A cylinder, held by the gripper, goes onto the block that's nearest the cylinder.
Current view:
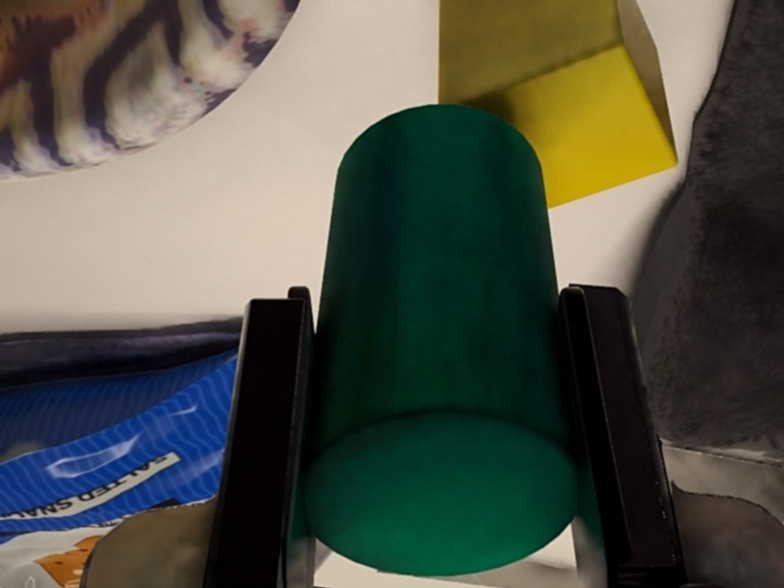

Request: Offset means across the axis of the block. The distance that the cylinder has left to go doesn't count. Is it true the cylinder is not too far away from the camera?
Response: Yes
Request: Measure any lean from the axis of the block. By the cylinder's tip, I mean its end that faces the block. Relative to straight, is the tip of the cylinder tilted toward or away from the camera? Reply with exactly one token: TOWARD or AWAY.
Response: AWAY
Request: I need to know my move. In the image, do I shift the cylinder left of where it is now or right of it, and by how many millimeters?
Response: Right of it, 19.0 mm
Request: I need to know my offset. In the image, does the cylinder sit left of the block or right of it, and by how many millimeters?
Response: Left of it, 19.0 mm
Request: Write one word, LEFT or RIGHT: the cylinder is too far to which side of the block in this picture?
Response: LEFT
